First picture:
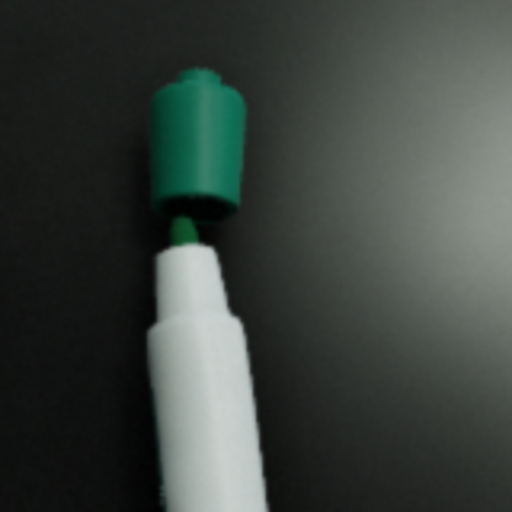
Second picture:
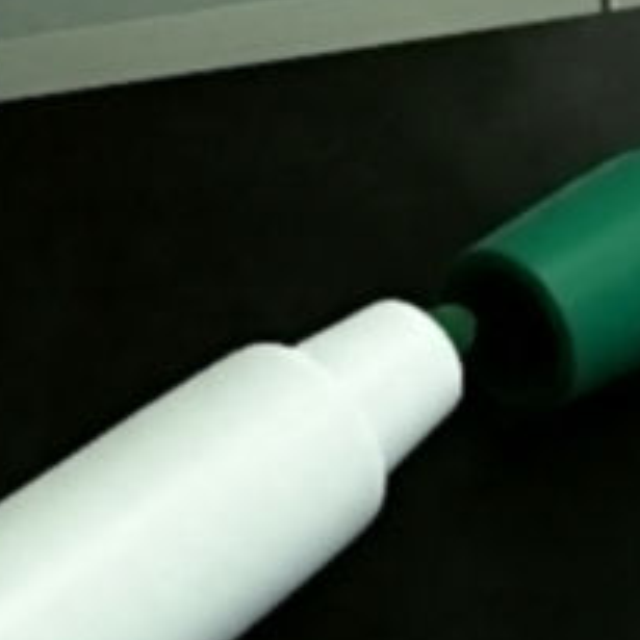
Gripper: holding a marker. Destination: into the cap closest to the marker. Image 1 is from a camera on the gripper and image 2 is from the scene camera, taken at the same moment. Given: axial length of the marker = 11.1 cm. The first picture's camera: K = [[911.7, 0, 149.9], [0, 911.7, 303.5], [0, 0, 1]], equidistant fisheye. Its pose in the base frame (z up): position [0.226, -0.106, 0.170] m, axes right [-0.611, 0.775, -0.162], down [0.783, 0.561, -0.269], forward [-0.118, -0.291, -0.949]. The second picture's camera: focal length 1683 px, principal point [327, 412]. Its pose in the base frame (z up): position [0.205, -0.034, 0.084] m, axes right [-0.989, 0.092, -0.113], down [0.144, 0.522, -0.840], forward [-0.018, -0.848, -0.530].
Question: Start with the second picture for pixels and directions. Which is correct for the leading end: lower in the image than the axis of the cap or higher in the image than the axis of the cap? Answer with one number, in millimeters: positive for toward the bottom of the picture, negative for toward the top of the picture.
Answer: -2.7
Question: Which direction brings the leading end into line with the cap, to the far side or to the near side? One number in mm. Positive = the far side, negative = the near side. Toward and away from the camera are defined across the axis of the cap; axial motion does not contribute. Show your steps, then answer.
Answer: The second picture: leading end at [462, 321], cap at [503, 334]
The first picture: leading end at [181, 219], cap at [194, 209]
Let g be the gap along the axis, d the offset away from the second picture's camera, and s the offset downward in the second picture
s ≈ -2.7 mm
In the second picture it looks 2.4 mm out along the axis: 0.81 g + 0.59 d + 0.01 s = 2.4
In the first picture it looks -2.4 mm across the axis (right is positive): -0.7 d + 0.72 s = -2.4
Solving: g = 2.5 mm, d = 0.7 mm
=> -0.7
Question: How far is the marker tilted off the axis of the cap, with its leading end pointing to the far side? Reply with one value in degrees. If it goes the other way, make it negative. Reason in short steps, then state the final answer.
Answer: Leading end at [462, 321]
30 mm back along its center line: [224, 495]
If it were straight, that would be at [183, 475]
The difference has a component of 21.3 px to the near side
At about 5.43 px/mm, that's 21.3 / 5.43 = 3.9 mm
Its tail end leans asin(3.9 / 30) = 7° that way, so its leading end points to the far side
=> +7
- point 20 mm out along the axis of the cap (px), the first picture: [189, 312]
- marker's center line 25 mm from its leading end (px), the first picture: [196, 349]
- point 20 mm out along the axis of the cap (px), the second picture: [327, 434]
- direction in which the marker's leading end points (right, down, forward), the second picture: [0.65, -0.47, 0.60]
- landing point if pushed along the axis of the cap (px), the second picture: [483, 309]
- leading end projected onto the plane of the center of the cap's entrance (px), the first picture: [181, 206]
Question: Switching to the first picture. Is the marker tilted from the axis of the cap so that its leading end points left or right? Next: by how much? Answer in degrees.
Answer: 9° left
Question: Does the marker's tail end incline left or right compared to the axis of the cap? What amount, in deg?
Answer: 9° right
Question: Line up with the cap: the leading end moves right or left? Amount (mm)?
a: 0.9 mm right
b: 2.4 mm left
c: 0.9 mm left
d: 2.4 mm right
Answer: d
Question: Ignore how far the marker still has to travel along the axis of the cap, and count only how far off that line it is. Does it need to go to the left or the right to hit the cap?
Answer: right
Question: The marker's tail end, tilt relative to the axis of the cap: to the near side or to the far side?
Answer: near side
